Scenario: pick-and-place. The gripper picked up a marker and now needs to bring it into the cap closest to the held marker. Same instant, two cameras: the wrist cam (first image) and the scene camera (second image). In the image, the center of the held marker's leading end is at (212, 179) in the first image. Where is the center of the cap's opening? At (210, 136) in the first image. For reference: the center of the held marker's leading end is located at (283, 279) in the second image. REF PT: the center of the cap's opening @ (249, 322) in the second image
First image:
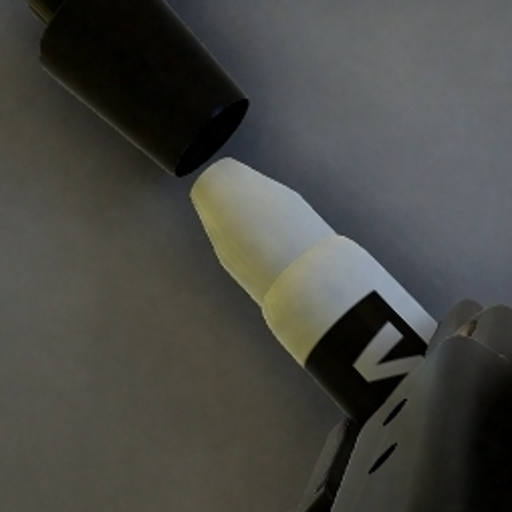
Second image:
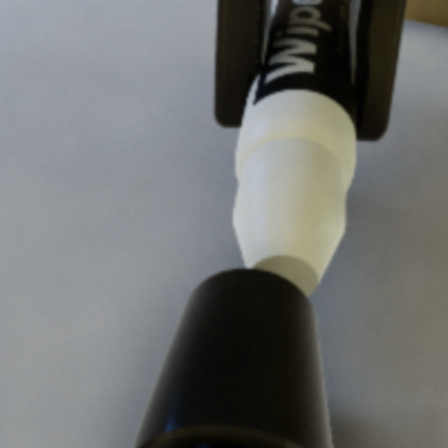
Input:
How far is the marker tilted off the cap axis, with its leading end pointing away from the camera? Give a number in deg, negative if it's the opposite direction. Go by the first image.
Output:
10
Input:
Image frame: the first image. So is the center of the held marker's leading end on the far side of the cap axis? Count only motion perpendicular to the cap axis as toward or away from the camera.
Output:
No
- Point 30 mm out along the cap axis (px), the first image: (363, 286)
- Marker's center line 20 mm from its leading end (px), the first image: (308, 281)
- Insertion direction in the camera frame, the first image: [-0.72, -0.70, -0.05]
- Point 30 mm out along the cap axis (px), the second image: (269, 192)
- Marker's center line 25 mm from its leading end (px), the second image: (296, 153)
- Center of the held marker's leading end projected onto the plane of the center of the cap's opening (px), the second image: (281, 305)
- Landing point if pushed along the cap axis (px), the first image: (188, 155)
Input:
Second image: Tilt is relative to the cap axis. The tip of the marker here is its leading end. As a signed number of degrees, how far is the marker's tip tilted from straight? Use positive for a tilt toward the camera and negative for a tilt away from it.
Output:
-10°
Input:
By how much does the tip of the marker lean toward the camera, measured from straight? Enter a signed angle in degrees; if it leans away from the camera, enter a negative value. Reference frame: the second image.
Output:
-10°
